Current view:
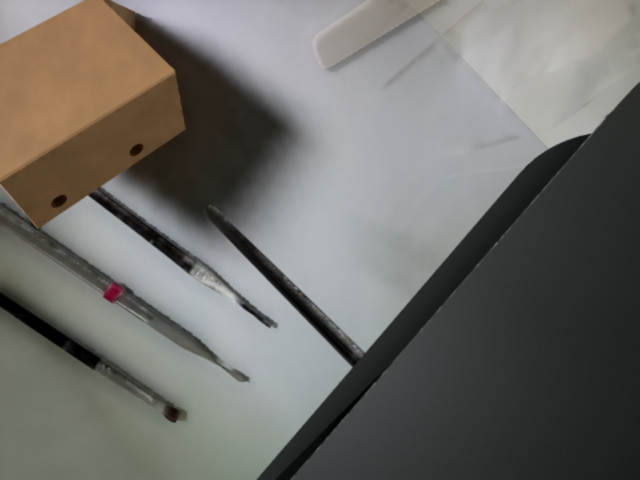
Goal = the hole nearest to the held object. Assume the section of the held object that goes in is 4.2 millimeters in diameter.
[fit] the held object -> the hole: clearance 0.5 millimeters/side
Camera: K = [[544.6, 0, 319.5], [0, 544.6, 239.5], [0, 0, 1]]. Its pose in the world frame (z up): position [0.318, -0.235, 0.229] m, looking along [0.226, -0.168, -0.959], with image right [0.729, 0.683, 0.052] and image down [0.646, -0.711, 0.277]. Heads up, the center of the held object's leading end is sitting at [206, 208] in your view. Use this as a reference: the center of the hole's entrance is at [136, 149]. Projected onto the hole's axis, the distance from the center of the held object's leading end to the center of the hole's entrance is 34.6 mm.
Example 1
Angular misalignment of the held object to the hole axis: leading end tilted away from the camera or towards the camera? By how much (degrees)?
Away, 11°
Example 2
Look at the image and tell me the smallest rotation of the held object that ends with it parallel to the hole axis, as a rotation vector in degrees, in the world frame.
[1, 10, -3]
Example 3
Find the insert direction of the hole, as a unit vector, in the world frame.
[-0.90, -0.02, -0.43]
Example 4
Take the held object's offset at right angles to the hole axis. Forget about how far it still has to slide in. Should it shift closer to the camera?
No
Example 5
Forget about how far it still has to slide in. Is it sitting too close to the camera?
Yes
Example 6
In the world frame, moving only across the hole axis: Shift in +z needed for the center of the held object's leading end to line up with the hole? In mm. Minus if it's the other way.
-7.1
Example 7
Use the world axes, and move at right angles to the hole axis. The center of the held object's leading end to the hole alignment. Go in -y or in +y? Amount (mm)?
-y, 5.6 mm
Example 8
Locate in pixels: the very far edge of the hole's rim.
[139, 153]
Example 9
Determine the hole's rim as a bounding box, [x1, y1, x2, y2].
[129, 143, 143, 156]
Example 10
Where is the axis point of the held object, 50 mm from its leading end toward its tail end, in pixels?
[324, 326]
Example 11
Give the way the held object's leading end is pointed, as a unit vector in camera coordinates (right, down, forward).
[-0.68, -0.62, 0.39]
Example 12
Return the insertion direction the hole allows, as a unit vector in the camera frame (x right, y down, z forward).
[-0.70, -0.69, 0.21]
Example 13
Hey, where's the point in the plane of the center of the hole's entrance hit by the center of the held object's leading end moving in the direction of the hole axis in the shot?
[132, 131]
